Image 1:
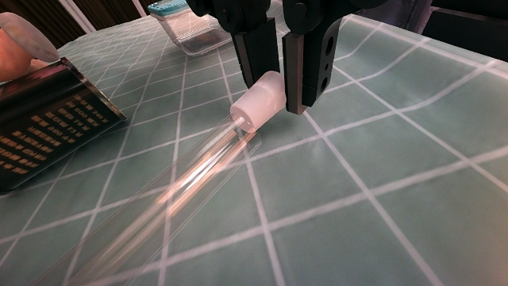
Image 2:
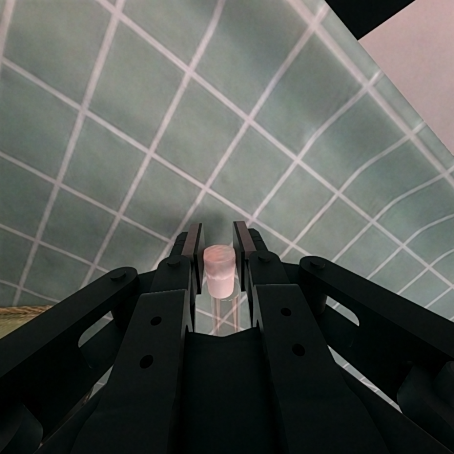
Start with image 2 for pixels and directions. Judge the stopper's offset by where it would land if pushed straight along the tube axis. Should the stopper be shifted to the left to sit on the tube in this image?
No
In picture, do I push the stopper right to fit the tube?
Yes
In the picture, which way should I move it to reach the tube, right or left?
right
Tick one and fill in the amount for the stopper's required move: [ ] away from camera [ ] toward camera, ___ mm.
Away from camera, 3.1 mm
